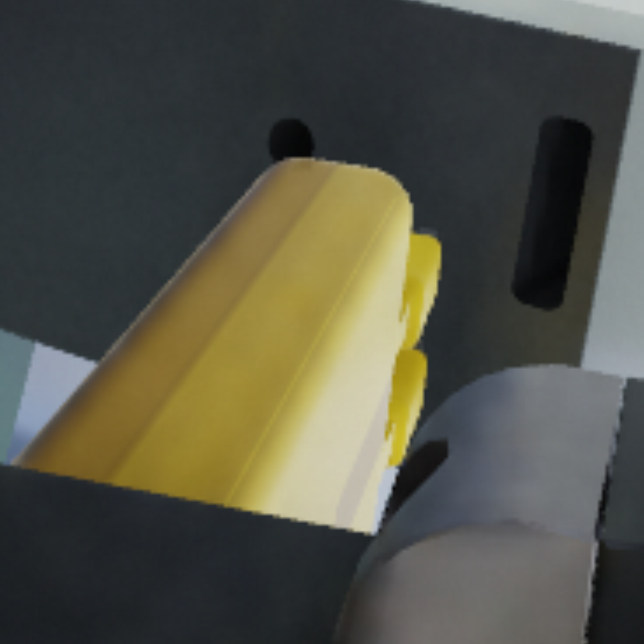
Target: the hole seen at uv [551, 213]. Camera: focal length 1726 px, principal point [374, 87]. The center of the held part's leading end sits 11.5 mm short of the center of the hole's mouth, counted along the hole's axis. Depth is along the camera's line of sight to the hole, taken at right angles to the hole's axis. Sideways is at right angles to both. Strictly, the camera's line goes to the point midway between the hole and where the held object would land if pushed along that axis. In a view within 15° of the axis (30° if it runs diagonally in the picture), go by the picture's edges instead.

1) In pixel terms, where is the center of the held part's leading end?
[419, 306]
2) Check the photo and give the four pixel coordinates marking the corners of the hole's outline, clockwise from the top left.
[543, 112], [596, 125], [560, 314], [509, 299]
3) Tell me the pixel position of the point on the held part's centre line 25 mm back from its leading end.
[390, 374]
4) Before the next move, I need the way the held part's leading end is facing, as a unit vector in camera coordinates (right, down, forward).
[0.17, -0.21, 0.96]
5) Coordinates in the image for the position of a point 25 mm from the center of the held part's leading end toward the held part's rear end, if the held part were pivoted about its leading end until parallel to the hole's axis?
[336, 348]
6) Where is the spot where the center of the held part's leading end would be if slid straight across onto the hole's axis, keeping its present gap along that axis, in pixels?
[522, 227]
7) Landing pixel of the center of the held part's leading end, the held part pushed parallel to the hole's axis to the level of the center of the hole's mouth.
[452, 289]
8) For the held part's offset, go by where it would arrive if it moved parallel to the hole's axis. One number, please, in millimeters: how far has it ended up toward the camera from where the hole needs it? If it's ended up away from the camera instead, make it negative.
-19.1 mm
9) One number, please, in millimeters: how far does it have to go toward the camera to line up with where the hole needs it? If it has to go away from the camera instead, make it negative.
+19.1 mm
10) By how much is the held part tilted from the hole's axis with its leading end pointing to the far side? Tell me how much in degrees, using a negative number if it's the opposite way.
11
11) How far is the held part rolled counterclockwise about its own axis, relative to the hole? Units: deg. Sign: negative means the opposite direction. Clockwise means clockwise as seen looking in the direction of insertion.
2
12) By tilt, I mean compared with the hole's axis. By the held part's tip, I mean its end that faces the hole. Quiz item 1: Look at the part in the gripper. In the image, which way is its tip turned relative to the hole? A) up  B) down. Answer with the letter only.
A
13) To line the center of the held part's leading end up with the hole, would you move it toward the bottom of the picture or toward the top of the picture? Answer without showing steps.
Up
